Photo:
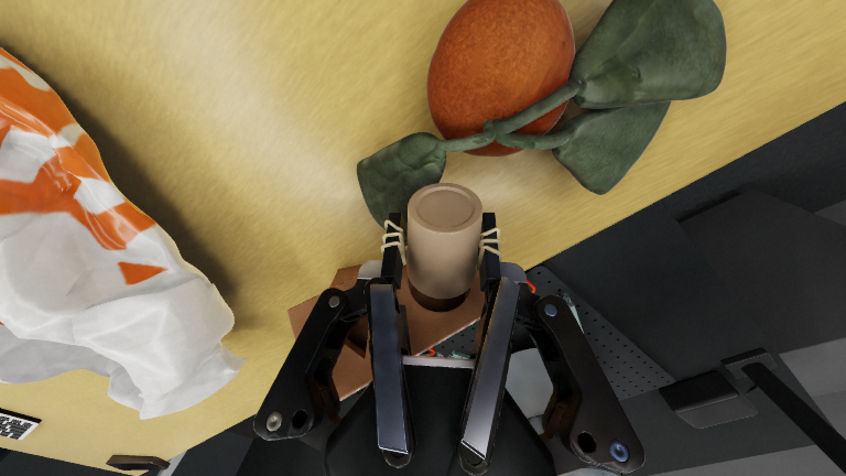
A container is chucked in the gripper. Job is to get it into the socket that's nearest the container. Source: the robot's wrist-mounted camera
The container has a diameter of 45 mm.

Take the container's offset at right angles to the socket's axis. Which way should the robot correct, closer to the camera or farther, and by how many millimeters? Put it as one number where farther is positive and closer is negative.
-2 mm

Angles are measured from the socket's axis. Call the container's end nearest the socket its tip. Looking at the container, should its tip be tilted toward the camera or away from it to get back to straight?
away

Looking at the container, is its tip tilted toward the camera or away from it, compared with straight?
toward

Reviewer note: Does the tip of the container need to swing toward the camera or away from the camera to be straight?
The tip needs to swing 14° away from the camera.

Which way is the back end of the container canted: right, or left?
It's canted left.

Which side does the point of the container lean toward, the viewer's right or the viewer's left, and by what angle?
The viewer's right, 3°

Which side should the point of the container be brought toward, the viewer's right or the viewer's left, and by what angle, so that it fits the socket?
The viewer's left, 3°
